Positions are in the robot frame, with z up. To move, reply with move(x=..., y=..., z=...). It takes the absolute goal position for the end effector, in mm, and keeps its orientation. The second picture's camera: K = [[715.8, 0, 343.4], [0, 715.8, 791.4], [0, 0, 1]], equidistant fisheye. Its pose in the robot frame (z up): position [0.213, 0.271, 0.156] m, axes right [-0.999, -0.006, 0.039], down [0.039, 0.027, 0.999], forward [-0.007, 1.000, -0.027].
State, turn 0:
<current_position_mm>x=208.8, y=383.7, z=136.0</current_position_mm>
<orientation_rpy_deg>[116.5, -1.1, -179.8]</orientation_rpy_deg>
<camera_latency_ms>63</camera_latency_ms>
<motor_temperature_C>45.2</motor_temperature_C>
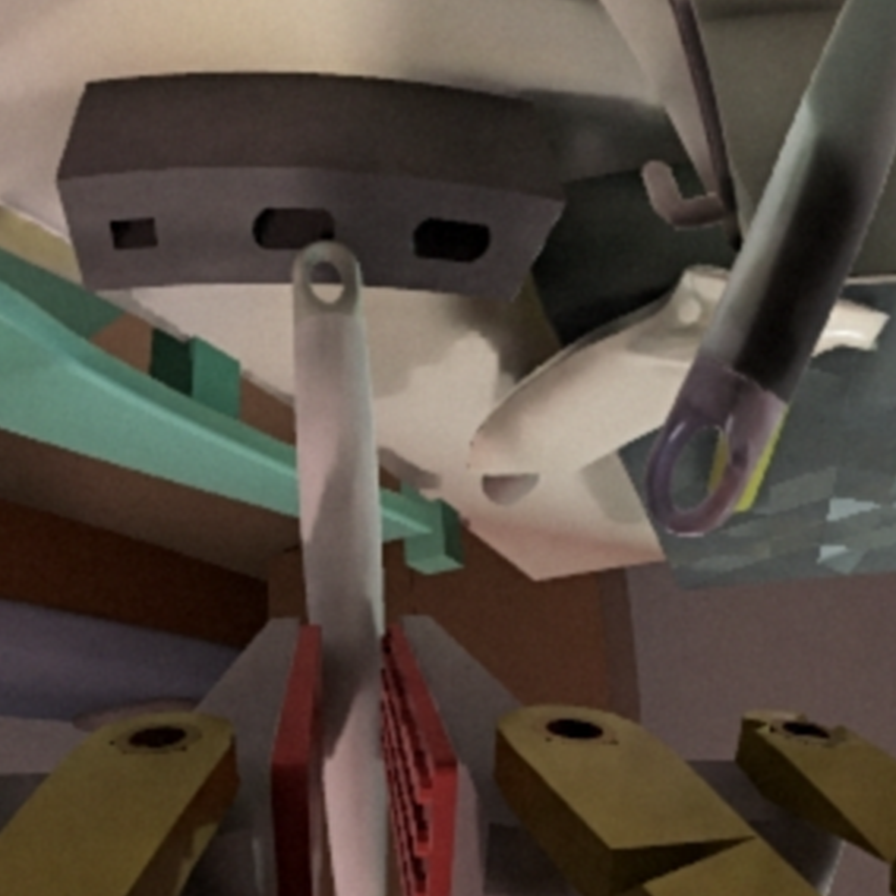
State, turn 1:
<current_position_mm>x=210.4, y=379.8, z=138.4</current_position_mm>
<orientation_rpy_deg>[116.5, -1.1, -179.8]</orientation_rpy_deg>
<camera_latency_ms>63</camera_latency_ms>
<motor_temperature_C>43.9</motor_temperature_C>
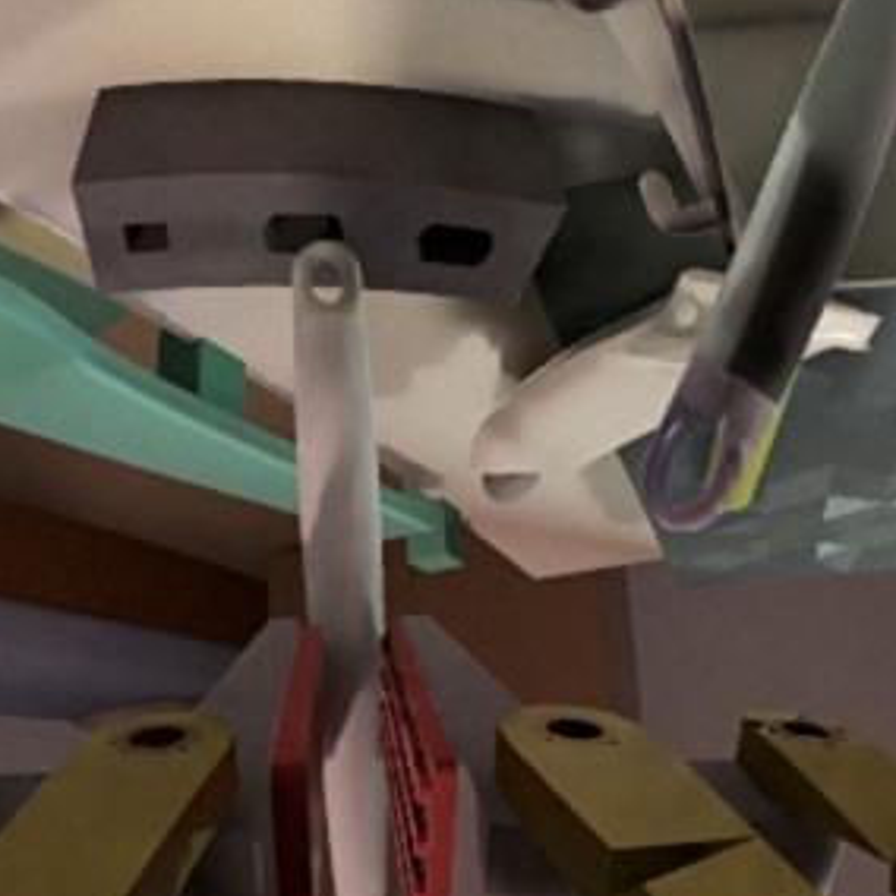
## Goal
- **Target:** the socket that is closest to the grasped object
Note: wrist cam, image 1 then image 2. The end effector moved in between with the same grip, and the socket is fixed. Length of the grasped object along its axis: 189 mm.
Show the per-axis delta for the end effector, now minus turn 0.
x=1.6, y=-3.9, z=2.4
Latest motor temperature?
43.9 C
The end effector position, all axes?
x=210.4, y=379.8, z=138.4
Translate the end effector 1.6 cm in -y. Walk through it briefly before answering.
Now at x=210.4, y=379.8, z=138.4
Move by x=0.0, y=-16.0, z=0.0
x: 210.4 + 0.0 = 210.4
y: 379.8 - 16.0 = 363.8
z: 138.4 + 0.0 = 138.4
So: move(x=210.4, y=363.8, z=138.4)
